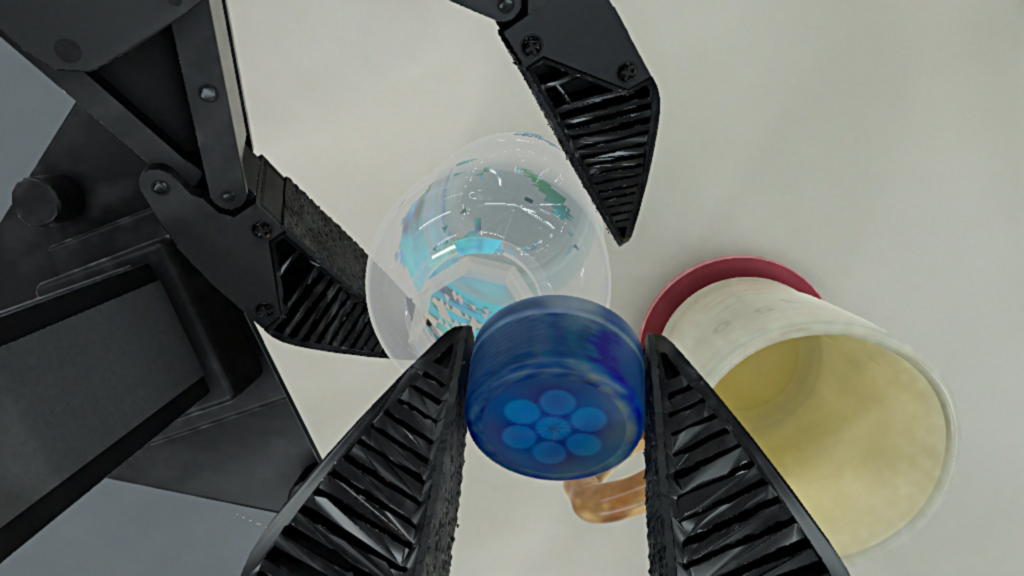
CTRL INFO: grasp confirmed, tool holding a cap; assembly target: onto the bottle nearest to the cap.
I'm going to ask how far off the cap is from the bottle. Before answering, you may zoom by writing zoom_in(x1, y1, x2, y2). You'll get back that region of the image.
zoom_in(330, 56, 850, 576)
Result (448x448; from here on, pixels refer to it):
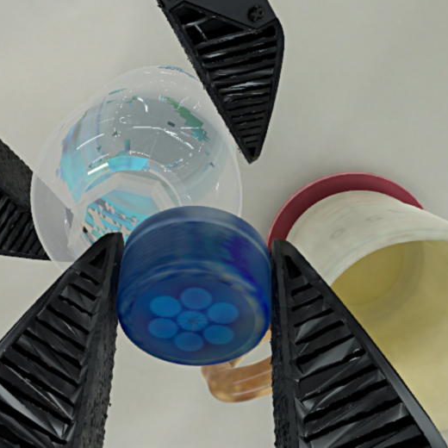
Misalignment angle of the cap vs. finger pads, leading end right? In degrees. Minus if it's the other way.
0
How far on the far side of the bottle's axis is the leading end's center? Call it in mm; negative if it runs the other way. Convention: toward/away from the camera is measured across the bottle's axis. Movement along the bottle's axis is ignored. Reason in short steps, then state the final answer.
Leading end at [195, 261], bottle at [123, 238]
Gap along the axis ≈ 7.6 mm
Pushed straight on, it lands at [195, 250]
Its miss has a component of 1.7 px to the far side
Scale that way ≈ 4.25 px/mm
Offset = 1.7 / 4.25 = 0.4 mm
Answer: 0.4
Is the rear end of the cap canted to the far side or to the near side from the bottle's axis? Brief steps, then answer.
Leading end at [195, 261]
10 mm back along its center line: [193, 295]
If it were straight, that would be at [196, 277]
The difference has a component of 20.1 px to the far side
At about 4.73 px/mm, that's 20.1 / 4.73 = 4.2 mm
Its rear end leans asin(4.2 / 10) = 25° that way, so its leading end points to the near side
Answer: Far side
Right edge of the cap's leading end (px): [268, 271]
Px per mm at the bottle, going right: 4.4
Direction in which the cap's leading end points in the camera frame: [0.09, -0.62, 0.78]
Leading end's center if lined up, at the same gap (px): [119, 248]
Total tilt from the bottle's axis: 25 degrees
